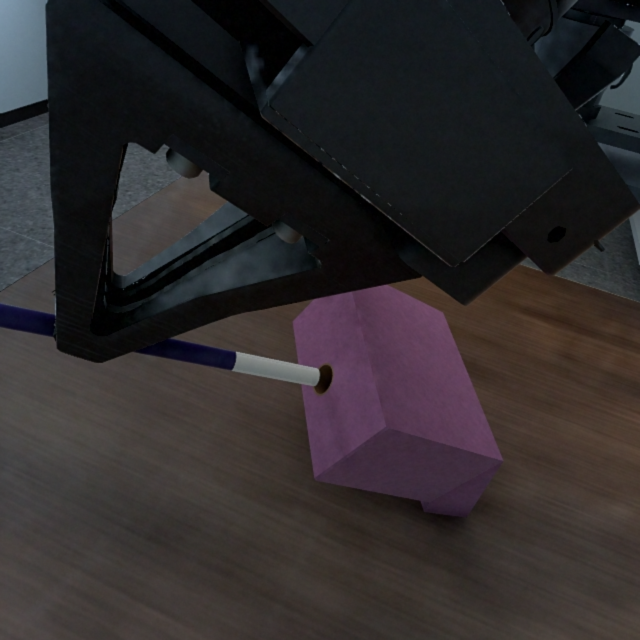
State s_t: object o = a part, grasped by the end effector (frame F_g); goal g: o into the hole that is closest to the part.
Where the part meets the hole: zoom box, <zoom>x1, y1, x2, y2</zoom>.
<zoom>230, 310, 380, 460</zoom>
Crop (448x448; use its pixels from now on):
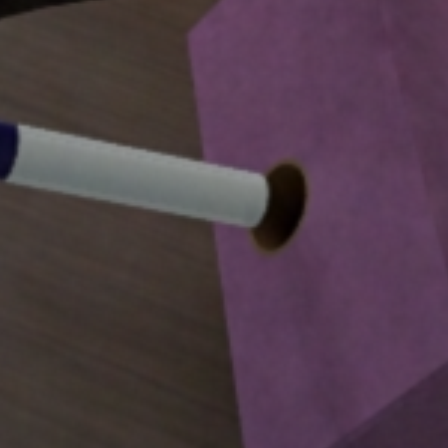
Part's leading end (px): (254, 200)
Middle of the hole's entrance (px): (278, 206)
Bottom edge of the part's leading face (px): (248, 227)
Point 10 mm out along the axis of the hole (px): (197, 180)
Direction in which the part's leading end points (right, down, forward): [0.87, 0.22, 0.45]
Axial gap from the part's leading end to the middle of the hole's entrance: 3 mm
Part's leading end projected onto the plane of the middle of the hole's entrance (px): (276, 208)
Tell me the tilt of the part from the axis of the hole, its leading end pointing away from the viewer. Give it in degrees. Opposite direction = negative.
-5.7
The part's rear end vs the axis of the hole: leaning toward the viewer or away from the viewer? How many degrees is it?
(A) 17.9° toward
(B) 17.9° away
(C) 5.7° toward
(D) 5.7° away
D
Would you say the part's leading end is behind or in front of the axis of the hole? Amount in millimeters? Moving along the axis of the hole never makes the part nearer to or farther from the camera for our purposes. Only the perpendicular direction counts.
0 mm
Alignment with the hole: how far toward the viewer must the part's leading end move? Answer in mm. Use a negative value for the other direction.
0
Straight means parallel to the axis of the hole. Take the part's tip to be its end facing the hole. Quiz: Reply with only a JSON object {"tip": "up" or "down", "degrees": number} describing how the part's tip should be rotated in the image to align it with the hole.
{"tip": "down", "degrees": 6.1}
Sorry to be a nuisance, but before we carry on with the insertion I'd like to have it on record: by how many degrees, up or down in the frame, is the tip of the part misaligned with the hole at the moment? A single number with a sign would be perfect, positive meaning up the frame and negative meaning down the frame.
+6.1°
